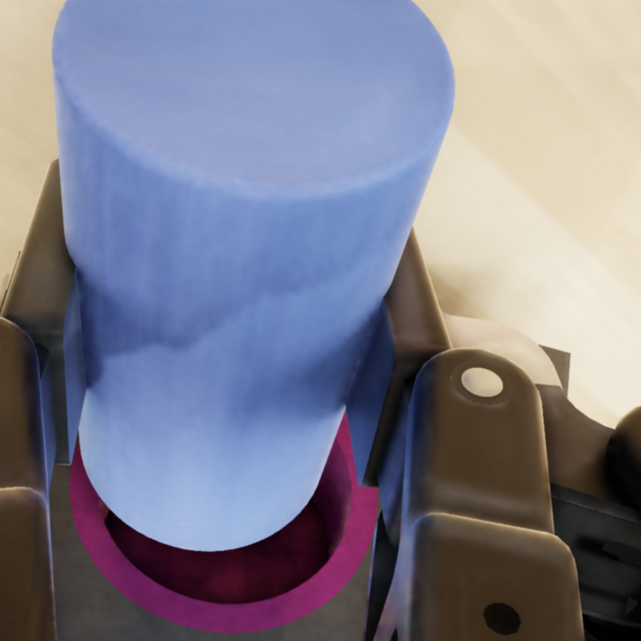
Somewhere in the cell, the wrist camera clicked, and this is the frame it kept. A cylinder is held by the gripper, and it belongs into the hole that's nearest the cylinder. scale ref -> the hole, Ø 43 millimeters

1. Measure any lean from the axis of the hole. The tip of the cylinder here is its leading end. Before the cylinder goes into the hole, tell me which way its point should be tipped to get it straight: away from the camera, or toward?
Toward
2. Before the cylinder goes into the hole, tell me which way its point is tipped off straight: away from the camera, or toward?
Away
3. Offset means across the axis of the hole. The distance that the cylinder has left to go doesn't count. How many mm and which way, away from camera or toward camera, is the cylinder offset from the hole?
2 mm away from the camera.
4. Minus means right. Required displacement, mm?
-4 mm
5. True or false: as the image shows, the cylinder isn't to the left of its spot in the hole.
False
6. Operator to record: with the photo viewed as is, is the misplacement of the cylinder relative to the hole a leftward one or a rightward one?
Leftward
